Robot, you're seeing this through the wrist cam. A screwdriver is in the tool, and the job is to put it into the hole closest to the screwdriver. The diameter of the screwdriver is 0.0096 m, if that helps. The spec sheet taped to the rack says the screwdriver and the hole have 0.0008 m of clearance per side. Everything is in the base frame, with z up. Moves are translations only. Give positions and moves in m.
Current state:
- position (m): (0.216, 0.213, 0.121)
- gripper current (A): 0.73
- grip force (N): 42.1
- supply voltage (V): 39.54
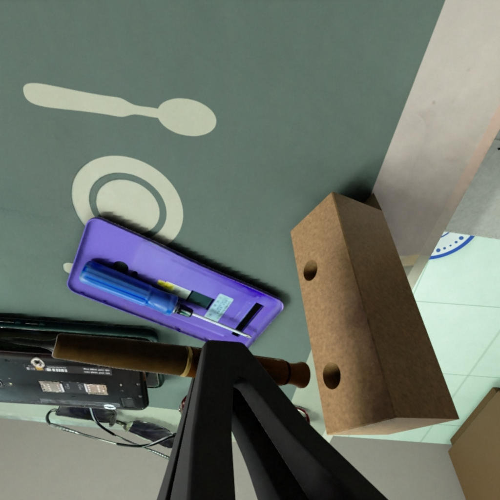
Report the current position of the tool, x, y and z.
(0.216, 0.213, 0.121)
